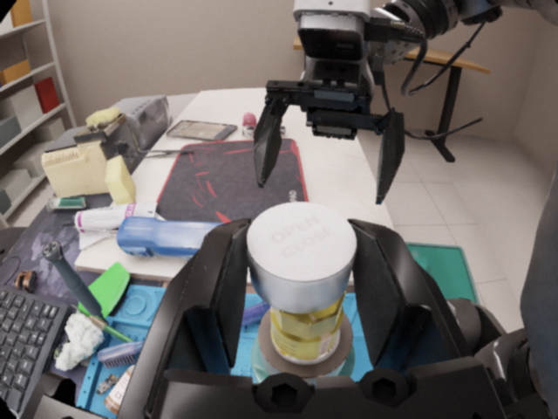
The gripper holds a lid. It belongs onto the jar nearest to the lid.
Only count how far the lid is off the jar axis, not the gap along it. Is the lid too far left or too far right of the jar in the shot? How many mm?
Left, 4 mm
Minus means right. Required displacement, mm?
-4 mm
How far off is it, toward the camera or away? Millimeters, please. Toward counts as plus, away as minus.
+4 mm
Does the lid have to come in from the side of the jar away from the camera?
No
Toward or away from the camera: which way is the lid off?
Toward the camera
